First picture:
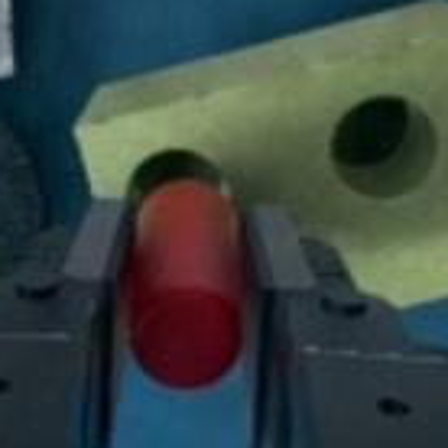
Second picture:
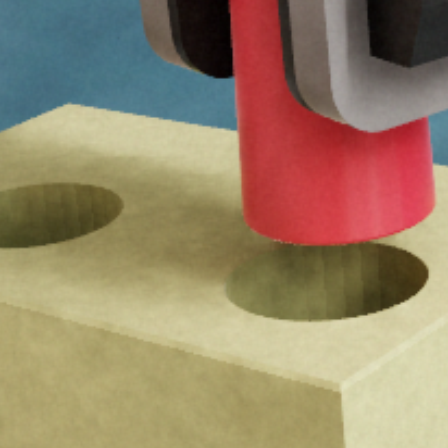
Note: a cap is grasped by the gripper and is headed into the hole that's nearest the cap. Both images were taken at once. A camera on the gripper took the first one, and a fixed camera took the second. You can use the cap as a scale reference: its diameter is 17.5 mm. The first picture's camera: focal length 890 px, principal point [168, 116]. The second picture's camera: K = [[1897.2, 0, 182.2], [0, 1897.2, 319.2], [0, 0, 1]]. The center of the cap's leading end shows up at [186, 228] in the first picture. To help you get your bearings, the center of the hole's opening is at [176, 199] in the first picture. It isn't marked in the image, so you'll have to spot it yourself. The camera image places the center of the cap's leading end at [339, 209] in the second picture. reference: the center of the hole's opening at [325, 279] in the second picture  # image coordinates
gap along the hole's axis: 5.2 mm
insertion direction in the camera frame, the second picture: [0.10, 0.91, 0.40]
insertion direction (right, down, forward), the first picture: [0.02, -0.21, 0.98]
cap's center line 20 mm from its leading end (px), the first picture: [186, 271]
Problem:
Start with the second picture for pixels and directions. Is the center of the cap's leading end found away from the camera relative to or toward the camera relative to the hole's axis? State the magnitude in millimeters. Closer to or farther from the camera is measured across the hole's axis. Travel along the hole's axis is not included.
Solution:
3.6 mm away
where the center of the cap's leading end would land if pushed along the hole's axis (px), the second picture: [343, 262]
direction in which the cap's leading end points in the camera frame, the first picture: [0.02, -0.20, 0.98]
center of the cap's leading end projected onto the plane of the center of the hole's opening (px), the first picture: [187, 218]
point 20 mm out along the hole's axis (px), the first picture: [174, 238]
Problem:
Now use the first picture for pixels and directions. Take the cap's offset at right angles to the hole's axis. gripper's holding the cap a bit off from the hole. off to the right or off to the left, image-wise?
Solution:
to the right
